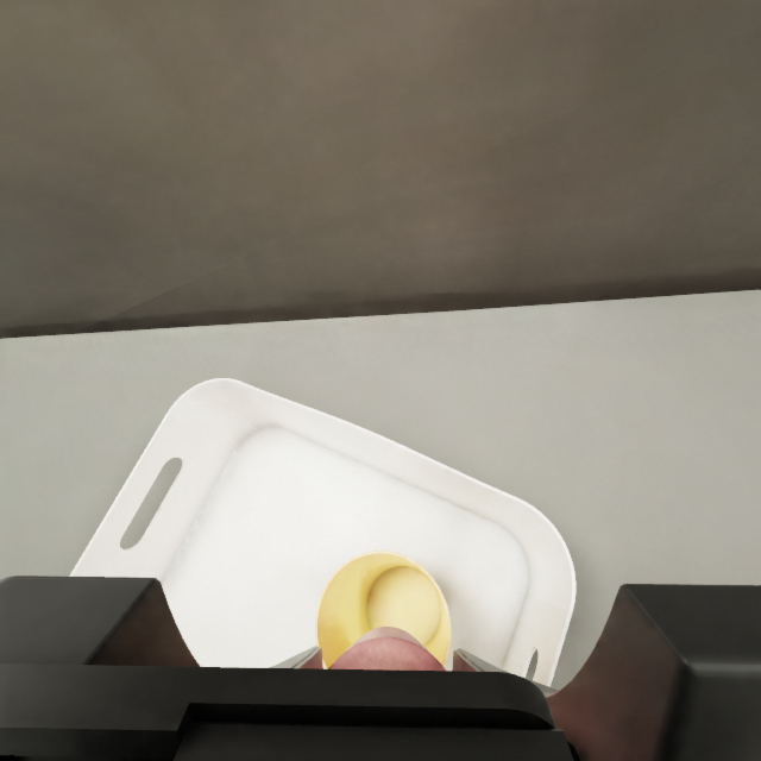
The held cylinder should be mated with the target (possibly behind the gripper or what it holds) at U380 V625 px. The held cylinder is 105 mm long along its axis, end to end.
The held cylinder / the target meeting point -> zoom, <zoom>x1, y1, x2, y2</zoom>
<zoom>240, 431, 570, 761</zoom>
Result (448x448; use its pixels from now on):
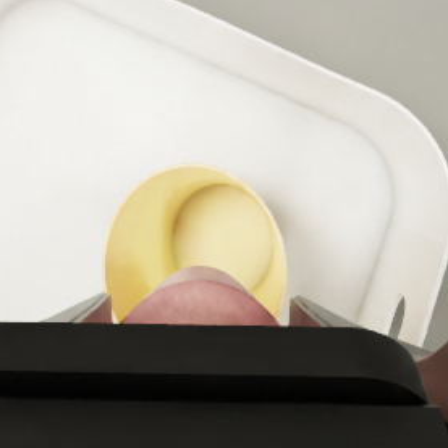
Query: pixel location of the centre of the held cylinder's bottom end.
(200, 336)
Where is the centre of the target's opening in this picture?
(191, 264)
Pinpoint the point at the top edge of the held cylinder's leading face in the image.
(200, 265)
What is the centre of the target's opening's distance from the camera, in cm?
26.7 cm
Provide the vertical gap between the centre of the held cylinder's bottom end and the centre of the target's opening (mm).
18.5
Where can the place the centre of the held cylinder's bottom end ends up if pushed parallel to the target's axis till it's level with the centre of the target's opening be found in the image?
(210, 322)
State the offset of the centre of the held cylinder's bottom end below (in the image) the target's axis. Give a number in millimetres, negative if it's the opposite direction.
+19.4
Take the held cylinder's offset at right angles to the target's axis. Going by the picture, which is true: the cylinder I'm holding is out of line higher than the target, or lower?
lower
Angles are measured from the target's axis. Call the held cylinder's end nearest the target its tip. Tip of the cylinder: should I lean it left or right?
Right.
